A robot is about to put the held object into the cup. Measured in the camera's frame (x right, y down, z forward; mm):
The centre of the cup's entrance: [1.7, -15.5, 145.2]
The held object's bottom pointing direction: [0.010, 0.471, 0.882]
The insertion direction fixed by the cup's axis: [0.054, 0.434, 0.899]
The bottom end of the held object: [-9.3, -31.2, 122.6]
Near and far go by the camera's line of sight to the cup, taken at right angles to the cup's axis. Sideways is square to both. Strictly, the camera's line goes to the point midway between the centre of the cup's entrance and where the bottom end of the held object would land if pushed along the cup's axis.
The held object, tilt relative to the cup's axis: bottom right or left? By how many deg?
3° left
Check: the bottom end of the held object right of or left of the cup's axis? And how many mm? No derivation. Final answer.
9 mm left
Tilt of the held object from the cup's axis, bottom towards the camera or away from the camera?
towards
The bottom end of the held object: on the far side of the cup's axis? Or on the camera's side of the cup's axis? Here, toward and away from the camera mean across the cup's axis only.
far side
